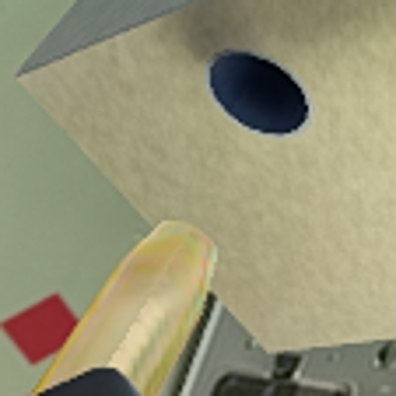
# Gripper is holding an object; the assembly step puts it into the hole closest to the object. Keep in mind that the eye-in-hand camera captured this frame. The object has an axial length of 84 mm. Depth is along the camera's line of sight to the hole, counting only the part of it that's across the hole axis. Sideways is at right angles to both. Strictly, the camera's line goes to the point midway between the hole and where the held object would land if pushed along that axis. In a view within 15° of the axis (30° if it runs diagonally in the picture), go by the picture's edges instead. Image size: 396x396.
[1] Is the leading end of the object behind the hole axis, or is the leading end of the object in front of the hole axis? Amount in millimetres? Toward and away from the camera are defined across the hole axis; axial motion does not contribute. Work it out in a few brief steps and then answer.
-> Leading end at (192, 235), hole at (258, 95)
Gap along the axis ≈ 14.6 mm
Pushed straight in, it lands at (260, 129)
Its miss has a component of 27.4 px away from the viewer
Scale that way ≈ 6.31 px/mm
Offset = 27.4 / 6.31 = 4.3 mm
Answer: 4.3 mm behind
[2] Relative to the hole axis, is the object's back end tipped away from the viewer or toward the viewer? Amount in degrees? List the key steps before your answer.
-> Leading end at (192, 235)
10 mm back along its center line: (140, 319)
If it were straight, that would be at (139, 316)
The difference has a component of 2.4 px away from the viewer
At about 5.26 px/mm, that's 2.4 / 5.26 = 0.5 mm
Its back end leans asin(0.5 / 10) = 3° that way, so its leading end points toward the viewer
Answer: 3 deg away
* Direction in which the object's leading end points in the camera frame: [0.42, -0.74, 0.53]
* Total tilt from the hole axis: 3 deg
